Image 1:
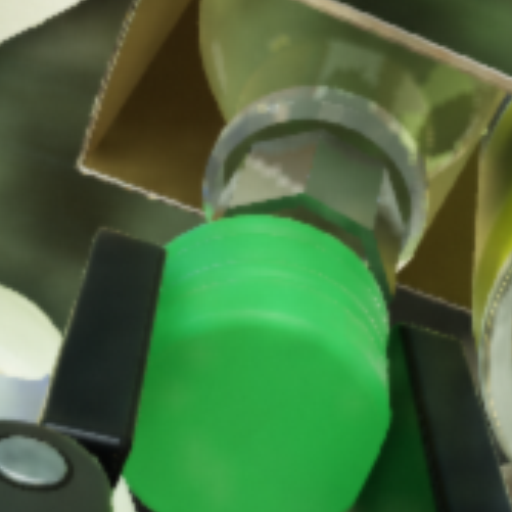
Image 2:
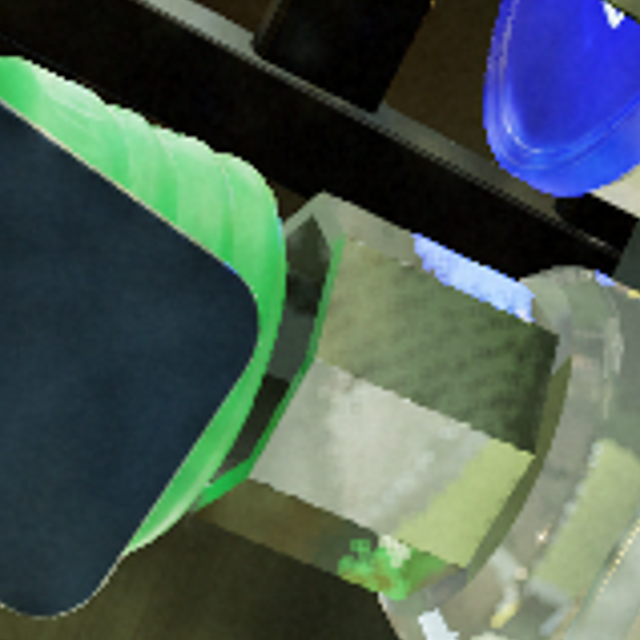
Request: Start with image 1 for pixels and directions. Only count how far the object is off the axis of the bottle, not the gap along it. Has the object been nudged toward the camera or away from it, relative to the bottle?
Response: Away from it

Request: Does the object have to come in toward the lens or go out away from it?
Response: in

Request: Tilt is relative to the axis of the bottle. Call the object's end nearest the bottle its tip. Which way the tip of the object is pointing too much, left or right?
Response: It points too much to the left.

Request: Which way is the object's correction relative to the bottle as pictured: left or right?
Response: Right

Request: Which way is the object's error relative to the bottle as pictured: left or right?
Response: Left
